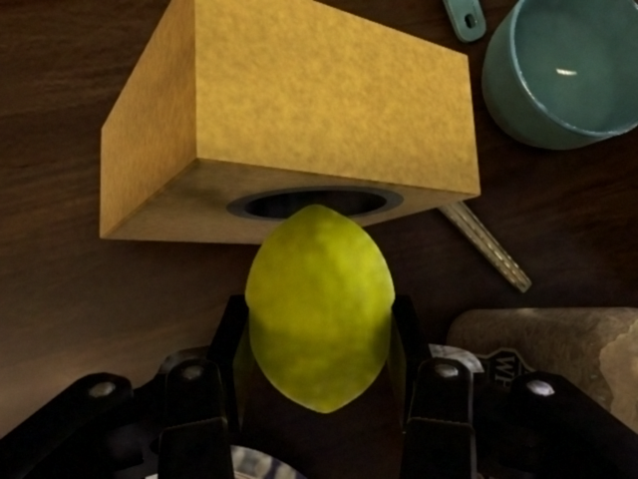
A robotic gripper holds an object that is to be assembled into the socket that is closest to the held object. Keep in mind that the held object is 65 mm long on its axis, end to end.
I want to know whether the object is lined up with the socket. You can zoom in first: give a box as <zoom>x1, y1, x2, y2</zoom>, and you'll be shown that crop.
<zoom>150, 99, 530, 479</zoom>
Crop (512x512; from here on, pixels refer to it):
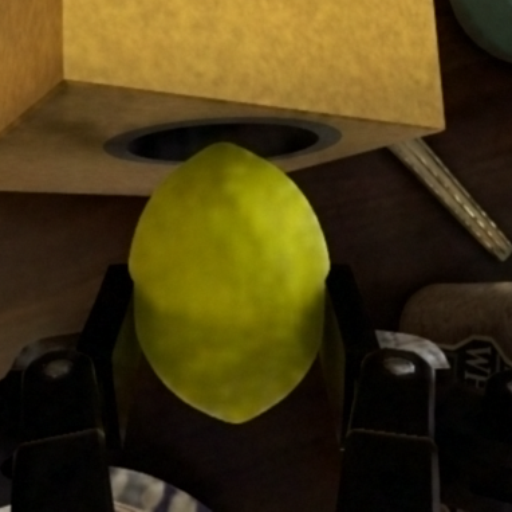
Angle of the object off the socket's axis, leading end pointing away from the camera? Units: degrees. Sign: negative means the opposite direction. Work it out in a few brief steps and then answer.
If it were straight, the object would be seen about 78° from end-on
It's seen about 86° from end-on
Its back end leans 86 - 78 = 8° away from the camera, so its leading end points towards the camera
Answer: -8
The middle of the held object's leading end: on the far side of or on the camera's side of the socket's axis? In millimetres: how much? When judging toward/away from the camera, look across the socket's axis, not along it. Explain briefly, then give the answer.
Leading end at (222, 142), socket at (222, 145)
Gap along the axis ≈ 2.3 mm
Pushed straight in, it lands at (221, 132)
Its miss has a component of 13.2 px towards the camera
Scale that way ≈ 0.88 px/mm
Offset = 13.2 / 0.88 = 15.0 mm
Answer: Camera's side, 15.0 mm
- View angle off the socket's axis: 78 degrees
